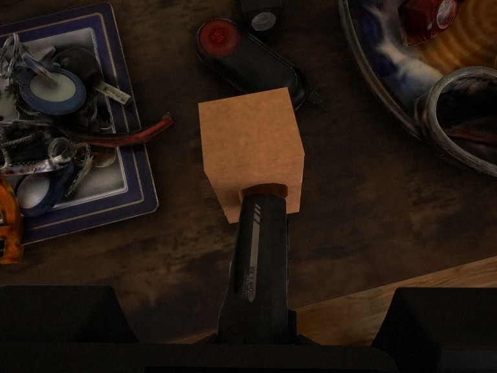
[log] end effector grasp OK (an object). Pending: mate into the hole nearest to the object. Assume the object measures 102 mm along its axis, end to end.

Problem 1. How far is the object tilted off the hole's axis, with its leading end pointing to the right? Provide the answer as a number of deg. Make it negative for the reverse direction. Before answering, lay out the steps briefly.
Leading end at (264, 202)
50 mm back along its center line: (259, 289)
If it were straight, that would be at (279, 289)
The difference has a component of 20.0 px to the left
At about 1.93 px/mm, that's 20.0 / 1.93 = 10.4 mm
Its back end leans asin(10.4 / 50) = 12° that way, so its leading end points to the right
Answer: 12
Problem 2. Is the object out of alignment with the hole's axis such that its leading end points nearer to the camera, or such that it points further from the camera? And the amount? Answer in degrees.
4 degrees further
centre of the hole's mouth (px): (262, 195)
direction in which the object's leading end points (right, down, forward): [0.08, -0.87, 0.49]
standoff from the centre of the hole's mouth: 4.8 mm
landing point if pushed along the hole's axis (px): (262, 194)
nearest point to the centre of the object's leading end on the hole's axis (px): (263, 202)
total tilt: 12 degrees
